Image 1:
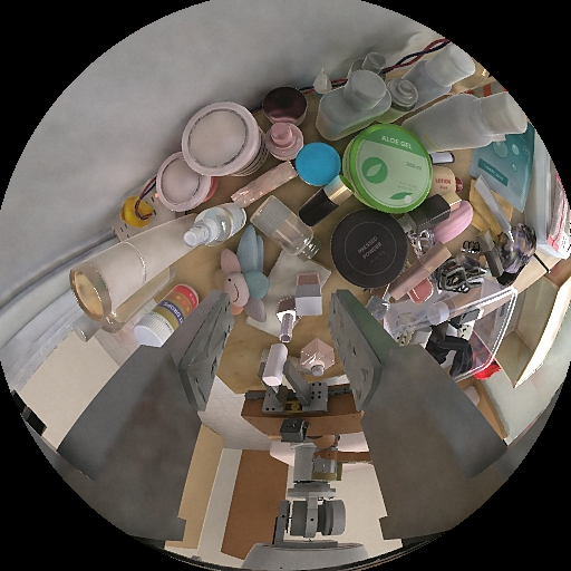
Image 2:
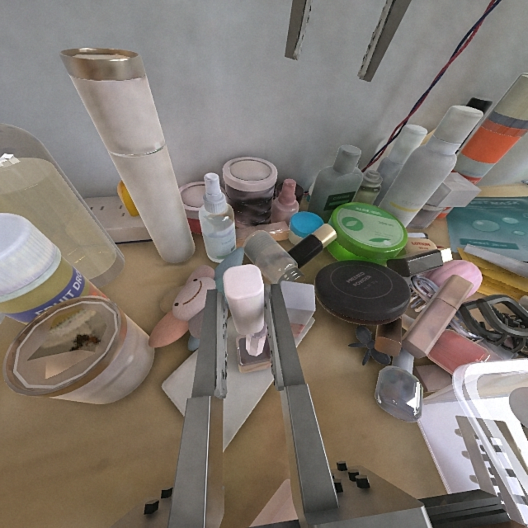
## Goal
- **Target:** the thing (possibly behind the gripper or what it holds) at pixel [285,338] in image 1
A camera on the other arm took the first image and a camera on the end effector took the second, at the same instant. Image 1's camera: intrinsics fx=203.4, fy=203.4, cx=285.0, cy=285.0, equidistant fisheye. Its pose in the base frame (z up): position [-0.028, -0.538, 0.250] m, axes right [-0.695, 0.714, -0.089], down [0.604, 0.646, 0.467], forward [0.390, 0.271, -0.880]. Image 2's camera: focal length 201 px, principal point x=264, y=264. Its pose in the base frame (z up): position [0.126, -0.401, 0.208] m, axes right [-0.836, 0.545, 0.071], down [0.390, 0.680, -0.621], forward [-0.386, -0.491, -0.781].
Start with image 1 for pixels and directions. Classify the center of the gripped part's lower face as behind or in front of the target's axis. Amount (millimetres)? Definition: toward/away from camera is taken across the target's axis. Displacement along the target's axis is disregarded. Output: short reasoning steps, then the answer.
Image 1: leading end at x=279, y=348, target at x=285, y=338
Image 2: leading end at x=249, y=320, target at x=257, y=328
Let g be the gap along the axis, d the offset away from image 1's camera, and s the offset to the right in image 1
s ≈ -4.7 mm
In image 1 it looks 12.1 mm out along the axis: 0.68 g + 0.73 d + 0.01 s = 12.1
In image 2 it looks 3.7 mm out along the axis: 0.36 g - 0.91 d - 0.22 s = 3.7
Solving: g = 14.7 mm, d = 2.9 mm
=> Behind, 2.9 mm
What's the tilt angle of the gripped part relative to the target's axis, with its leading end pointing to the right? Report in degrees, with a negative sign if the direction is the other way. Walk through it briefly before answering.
Leading end at x=279, y=348
30 mm back along its center line: x=274, y=370
If it were straight, that would be at x=276, y=370
The difference has a component of 1.8 px to the left
At about 1.03 px/mm, that's 1.8 / 1.03 = 1.7 mm
Its tail end leans asin(1.7 / 30) = 3° that way, so its leading end points to the right
=> +3
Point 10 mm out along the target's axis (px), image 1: x=284, y=344
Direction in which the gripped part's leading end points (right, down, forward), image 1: [0.15, -0.49, 0.86]
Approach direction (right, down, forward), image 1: [0.09, -0.47, 0.88]
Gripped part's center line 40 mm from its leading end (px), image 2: x=243, y=284
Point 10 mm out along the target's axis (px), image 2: x=257, y=322
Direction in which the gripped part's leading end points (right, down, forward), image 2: [0.00, 0.61, 0.79]
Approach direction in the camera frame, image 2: [-0.07, 0.62, 0.78]
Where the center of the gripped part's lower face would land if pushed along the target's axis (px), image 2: x=248, y=329
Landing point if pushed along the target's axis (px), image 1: x=280, y=339
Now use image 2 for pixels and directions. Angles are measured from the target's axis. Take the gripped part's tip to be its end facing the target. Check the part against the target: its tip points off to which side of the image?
Right
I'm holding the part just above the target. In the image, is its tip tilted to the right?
Yes
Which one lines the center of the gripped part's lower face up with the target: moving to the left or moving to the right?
Right
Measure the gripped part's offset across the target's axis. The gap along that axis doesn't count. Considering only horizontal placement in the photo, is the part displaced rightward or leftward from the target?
It's displaced leftward.
